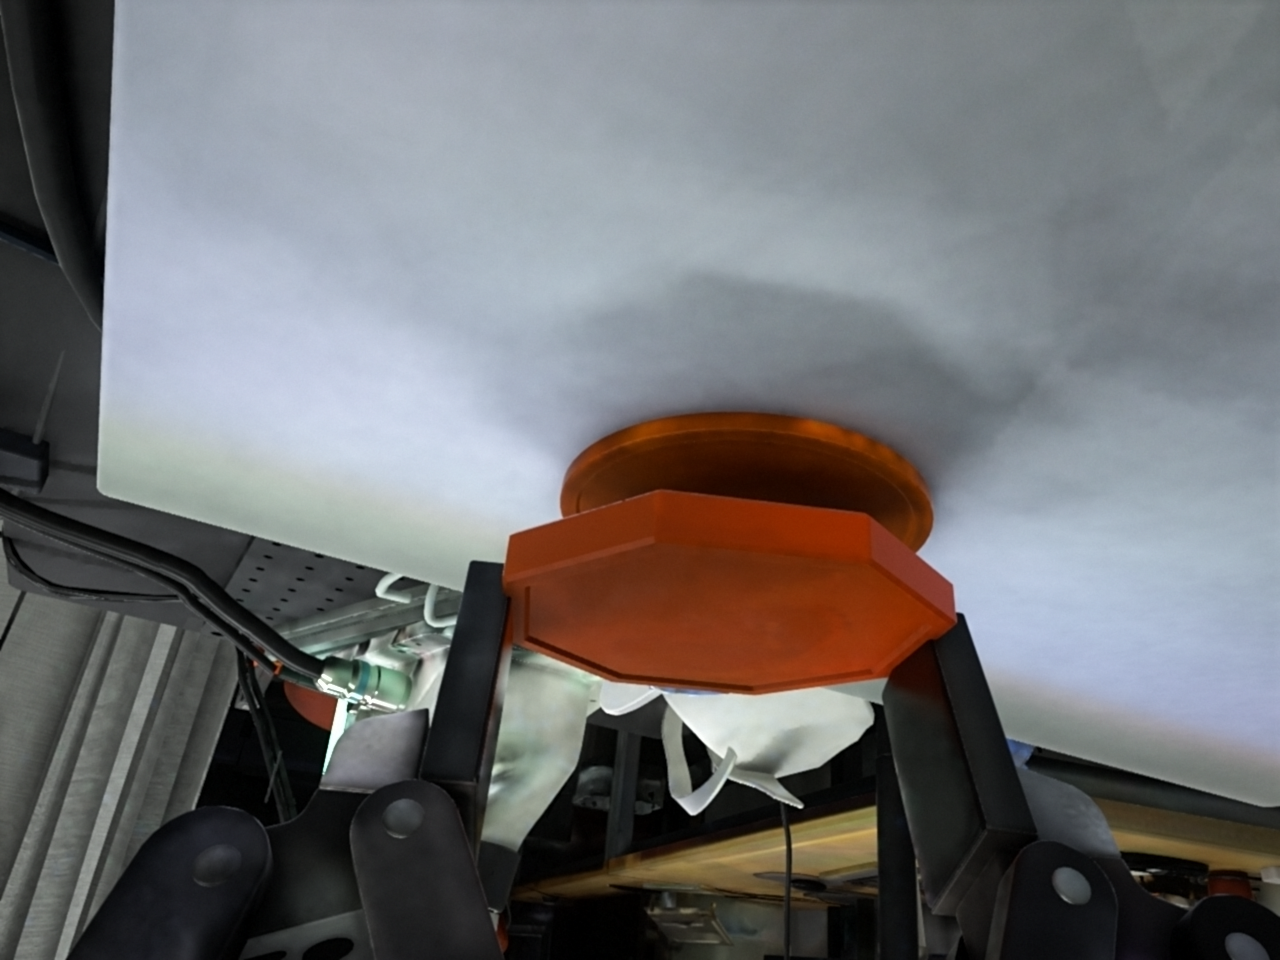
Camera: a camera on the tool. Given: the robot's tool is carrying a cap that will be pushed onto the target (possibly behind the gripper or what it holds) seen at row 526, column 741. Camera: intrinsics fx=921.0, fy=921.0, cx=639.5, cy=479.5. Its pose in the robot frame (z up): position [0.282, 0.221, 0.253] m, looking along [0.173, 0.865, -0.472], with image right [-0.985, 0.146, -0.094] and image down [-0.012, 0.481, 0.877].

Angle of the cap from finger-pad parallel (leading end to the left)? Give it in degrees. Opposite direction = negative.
0

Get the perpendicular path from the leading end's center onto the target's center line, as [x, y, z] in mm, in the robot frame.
[-2.0, 17.2, 0.0]

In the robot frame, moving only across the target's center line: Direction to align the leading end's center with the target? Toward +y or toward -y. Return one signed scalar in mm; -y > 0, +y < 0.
-17.2

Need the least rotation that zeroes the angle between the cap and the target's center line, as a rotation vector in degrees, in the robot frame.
[0, 1, 0]

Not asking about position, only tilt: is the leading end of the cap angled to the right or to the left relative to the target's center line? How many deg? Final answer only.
left, 1°

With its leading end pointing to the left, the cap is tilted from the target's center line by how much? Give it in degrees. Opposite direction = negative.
1

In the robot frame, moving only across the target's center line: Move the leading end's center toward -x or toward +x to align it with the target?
-x

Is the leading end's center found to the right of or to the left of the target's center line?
left

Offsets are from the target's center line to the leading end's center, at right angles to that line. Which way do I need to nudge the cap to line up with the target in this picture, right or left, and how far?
Right, 3.4 mm

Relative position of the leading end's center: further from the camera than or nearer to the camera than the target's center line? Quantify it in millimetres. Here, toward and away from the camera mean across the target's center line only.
nearer, 17.0 mm

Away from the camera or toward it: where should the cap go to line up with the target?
Away from it
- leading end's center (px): (717,589)
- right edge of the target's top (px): (931,537)
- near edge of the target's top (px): (748,428)
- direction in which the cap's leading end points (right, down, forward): [0.08, -0.88, 0.48]
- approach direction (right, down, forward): [0.09, -0.88, 0.47]
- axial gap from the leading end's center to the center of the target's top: 19.3 mm
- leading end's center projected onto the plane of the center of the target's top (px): (723,480)
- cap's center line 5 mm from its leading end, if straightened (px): (715,620)
